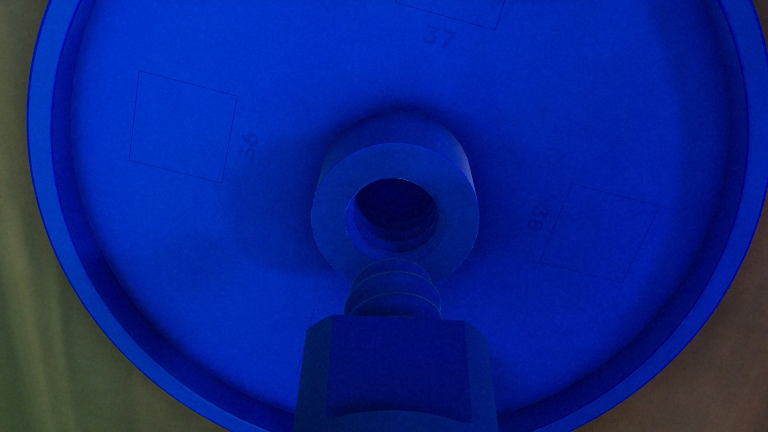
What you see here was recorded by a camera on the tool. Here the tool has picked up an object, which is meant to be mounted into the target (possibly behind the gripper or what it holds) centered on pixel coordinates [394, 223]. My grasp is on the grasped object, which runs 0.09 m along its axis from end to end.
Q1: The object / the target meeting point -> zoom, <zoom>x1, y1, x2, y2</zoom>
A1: <zoom>210, 92, 550, 432</zoom>
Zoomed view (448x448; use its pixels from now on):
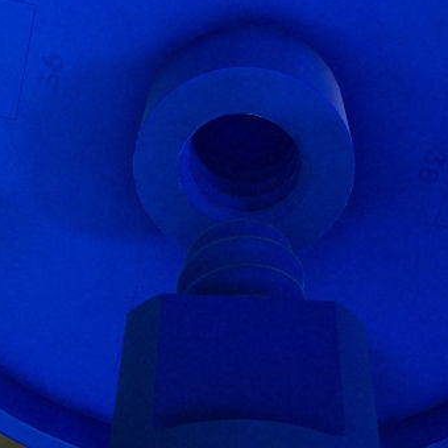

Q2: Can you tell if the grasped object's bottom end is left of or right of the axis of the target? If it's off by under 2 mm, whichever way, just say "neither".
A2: neither

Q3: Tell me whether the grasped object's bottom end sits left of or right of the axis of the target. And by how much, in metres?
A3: 0.0001 m right

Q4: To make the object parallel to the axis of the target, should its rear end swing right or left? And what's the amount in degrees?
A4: 0.8° left

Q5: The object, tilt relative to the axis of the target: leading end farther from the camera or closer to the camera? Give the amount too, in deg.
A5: 14.4° closer

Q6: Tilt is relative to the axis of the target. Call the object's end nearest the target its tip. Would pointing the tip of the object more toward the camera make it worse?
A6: Yes

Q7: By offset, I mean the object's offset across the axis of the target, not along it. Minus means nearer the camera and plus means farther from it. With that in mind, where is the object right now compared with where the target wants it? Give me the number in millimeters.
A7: +4.5 mm

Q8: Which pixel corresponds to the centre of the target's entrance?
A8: x=243, y=172

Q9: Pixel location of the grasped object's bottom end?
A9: x=241, y=249

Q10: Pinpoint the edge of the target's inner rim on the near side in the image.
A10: x=244, y=111

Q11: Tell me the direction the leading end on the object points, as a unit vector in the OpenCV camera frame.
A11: [0.01, -0.65, 0.76]

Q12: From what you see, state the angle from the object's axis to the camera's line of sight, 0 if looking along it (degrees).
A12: 45.7

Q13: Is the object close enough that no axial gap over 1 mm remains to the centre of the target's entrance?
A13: no

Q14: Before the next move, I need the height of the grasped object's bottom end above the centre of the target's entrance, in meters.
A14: 0.0215

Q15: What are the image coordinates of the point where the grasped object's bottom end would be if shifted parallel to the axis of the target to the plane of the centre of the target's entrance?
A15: x=243, y=193

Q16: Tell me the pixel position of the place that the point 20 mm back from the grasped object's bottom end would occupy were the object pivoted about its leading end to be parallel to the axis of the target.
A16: x=240, y=315

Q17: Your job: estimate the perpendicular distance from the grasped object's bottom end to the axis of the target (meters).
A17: 0.0045
